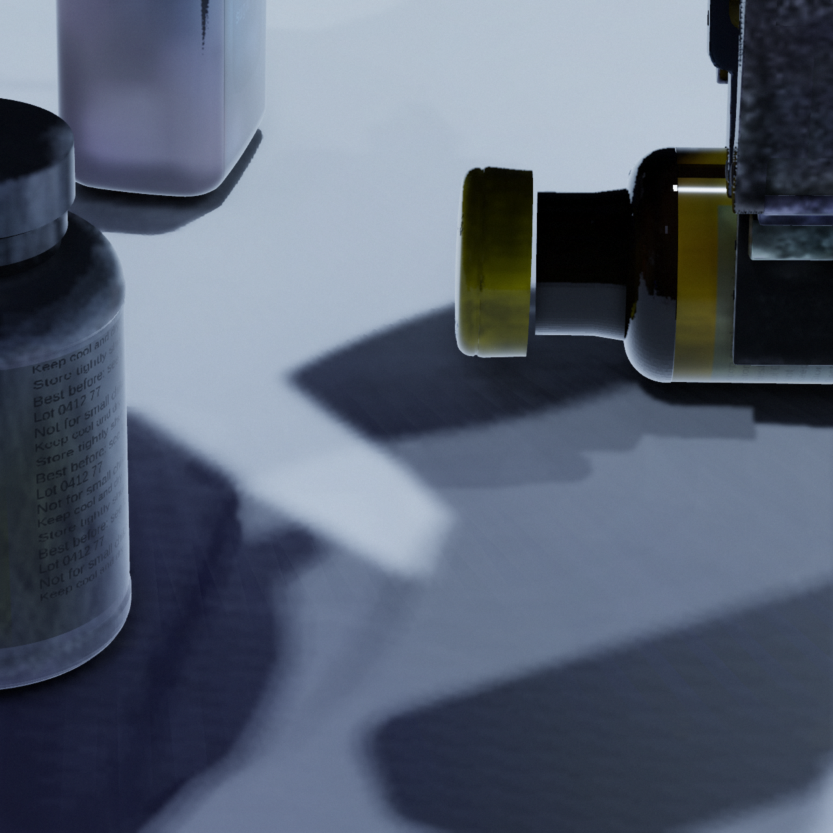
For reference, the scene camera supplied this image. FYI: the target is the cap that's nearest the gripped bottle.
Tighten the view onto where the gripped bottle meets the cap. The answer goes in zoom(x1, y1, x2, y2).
zoom(460, 110, 760, 410)
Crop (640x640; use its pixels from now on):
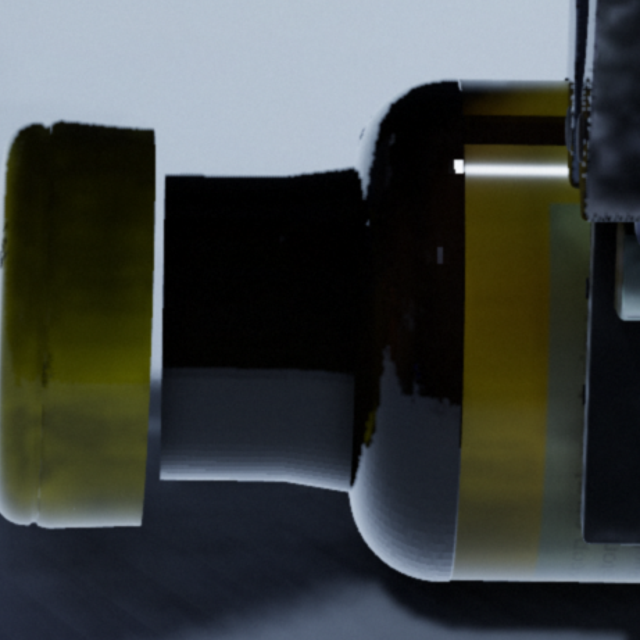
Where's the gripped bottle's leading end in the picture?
[162, 326]
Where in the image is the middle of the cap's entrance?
[146, 326]
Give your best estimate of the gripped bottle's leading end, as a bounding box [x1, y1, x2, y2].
[160, 173, 164, 479]
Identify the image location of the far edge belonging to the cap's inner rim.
[141, 326]
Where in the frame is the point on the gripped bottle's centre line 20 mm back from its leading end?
[363, 328]
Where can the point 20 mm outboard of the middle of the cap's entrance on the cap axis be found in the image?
[347, 333]
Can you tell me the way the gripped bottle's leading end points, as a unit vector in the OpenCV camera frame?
[-1.00, -0.02, 0.04]
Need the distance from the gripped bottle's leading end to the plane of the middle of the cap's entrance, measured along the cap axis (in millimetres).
1.6
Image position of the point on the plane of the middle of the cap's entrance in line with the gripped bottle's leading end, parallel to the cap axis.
[146, 325]
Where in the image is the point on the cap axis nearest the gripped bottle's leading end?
[162, 326]
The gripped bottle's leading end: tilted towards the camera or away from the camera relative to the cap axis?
away
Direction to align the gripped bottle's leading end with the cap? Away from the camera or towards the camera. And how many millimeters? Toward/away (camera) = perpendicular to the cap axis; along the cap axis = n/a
Hard to tell from this view: probably between 11.0 mm towards and 10.0 mm away. I'd look again from closer, or from another side.
